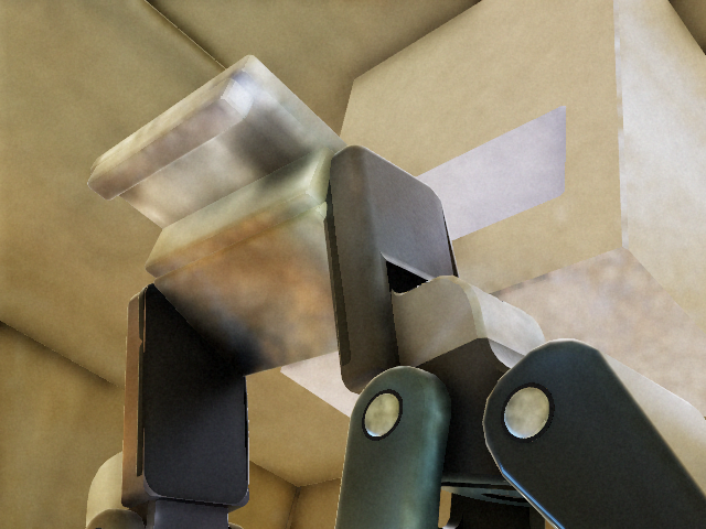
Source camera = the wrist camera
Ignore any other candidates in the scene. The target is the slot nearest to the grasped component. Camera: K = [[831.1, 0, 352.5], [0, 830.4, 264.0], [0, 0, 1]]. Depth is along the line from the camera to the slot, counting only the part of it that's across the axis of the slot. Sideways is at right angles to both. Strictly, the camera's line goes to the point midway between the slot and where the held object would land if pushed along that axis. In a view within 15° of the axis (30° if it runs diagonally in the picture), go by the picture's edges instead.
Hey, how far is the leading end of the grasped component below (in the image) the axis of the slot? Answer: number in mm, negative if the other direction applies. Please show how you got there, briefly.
Leading end at (335, 311), slot at (455, 196)
Gap along the axis ≈ 6.2 mm
Pushed straight in, it lands at (359, 329)
Its miss has a component of 163.4 px toward the bottom of the picture
Scale that way ≈ 5.69 px/mm
Offset = 163.4 / 5.69 = 28.7 mm
Answer: 28.7

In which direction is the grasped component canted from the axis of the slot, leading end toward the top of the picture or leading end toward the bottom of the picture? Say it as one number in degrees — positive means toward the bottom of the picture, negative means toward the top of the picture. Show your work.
Leading end at (335, 311)
30 mm back along its center line: (203, 205)
If it were straight, that would be at (202, 211)
The difference has a component of 4.6 px toward the top of the picture
At about 6.52 px/mm, that's 4.6 / 6.52 = 0.7 mm
Its back end leans asin(0.7 / 30) = 1° that way, so its leading end points toward the bottom of the picture
Answer: 1

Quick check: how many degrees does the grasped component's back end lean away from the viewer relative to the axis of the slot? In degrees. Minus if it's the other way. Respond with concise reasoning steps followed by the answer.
If it were straight, the grasped component would be seen about 58° from end-on
It's seen about 60° from end-on
Its back end leans 60 - 58 = 2° away from the viewer, so its leading end points toward the viewer
Answer: 2

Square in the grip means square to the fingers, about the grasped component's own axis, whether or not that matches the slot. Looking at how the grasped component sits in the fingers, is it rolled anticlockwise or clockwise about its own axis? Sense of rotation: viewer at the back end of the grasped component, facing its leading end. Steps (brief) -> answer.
Across its leading end, its midline runs from (319, 360) to (350, 266)
Square in the fingers, that would run from (329, 356) to (341, 271)
So it's rolled about 13° clockwise
Answer: clockwise

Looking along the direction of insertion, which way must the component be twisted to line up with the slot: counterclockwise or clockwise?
counterclockwise

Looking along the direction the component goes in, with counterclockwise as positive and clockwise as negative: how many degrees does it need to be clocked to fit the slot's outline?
5°
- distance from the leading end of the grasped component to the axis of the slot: 29.0 mm
